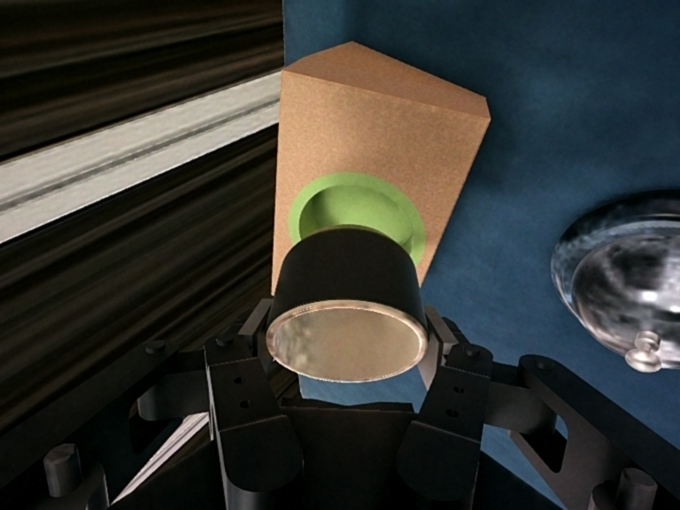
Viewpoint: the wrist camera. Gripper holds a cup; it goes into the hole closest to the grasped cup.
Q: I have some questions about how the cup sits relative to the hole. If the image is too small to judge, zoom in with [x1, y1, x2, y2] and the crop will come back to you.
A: [190, 60, 490, 360]
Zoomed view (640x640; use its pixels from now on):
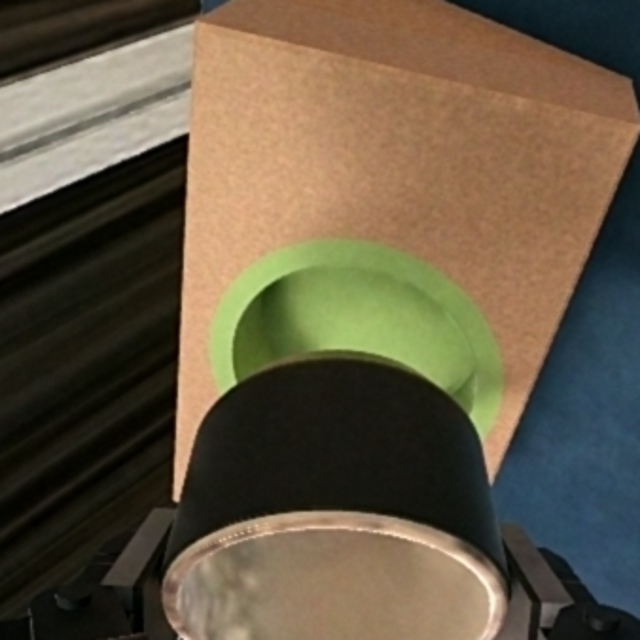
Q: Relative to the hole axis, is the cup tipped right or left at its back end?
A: right
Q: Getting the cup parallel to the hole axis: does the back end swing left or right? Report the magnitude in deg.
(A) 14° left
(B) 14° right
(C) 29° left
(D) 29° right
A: A
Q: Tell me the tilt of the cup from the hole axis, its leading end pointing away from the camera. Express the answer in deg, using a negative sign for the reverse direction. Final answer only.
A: -7
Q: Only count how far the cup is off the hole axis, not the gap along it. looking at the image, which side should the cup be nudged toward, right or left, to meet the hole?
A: left
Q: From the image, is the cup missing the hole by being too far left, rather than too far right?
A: No
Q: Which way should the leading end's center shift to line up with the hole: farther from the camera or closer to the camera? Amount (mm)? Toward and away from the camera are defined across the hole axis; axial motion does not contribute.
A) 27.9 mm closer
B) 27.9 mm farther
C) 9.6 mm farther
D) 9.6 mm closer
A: C
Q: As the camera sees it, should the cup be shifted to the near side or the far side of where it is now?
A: the far side
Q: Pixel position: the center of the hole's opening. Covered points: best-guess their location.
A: (350, 377)
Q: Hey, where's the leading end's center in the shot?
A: (337, 432)
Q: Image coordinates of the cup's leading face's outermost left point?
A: (220, 412)
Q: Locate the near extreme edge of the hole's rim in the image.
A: (388, 272)
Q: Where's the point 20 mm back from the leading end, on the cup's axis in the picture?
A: (336, 512)
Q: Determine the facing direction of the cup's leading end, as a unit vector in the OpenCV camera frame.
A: [0.03, -0.74, 0.67]
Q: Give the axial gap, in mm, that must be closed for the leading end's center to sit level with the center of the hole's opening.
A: 32.1 mm
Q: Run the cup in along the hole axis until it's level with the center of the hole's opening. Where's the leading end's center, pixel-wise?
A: (367, 349)
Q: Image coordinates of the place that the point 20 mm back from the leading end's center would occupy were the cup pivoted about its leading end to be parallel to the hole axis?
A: (314, 498)
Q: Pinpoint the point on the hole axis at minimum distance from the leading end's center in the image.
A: (319, 461)
